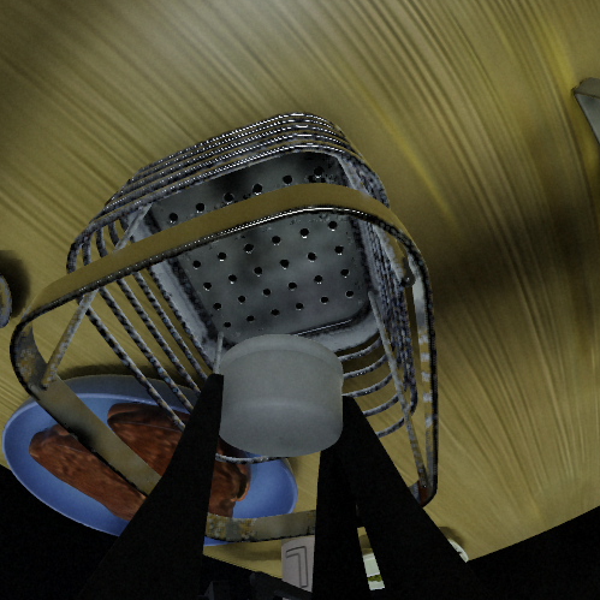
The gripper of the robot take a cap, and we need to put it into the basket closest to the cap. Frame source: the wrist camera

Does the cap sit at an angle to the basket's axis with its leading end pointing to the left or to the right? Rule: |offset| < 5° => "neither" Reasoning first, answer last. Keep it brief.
Leading end at [281, 372]
10 mm back along its center line: [279, 406]
If it were straight, that would be at [282, 402]
The difference has a component of 2.1 px to the left
At about 4.15 px/mm, that's 2.1 / 4.15 = 0.5 mm
Its tail end leans asin(0.5 / 10) = 3° that way, so its leading end points to the right
=> neither

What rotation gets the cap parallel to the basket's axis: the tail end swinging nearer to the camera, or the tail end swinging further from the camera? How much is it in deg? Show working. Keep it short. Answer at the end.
Leading end at [281, 372]
10 mm back along its center line: [279, 406]
If it were straight, that would be at [282, 402]
The difference has a component of 4.7 px further from the camera
At about 2.65 px/mm, that's 4.7 / 2.65 = 1.8 mm
Its tail end leans asin(1.8 / 10) = 10° that way, so its leading end points nearer to the camera
=> Nearer, 10°

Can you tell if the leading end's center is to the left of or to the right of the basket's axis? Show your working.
Leading end at [281, 372], basket at [264, 356]
Gap along the axis ≈ 6.2 mm
Pushed straight in, it lands at [280, 355]
Its miss has a component of 16.1 px to the right
Scale that way ≈ 3.74 px/mm
Offset = 16.1 / 3.74 = 4.3 mm
=> Right
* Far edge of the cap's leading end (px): [281, 402]
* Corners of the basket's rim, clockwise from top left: [48, 255], [363, 133], [415, 428], [218, 468]
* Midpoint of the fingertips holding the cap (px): [277, 398]
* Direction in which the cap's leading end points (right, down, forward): [0.02, -0.84, 0.55]
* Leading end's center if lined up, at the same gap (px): [264, 373]
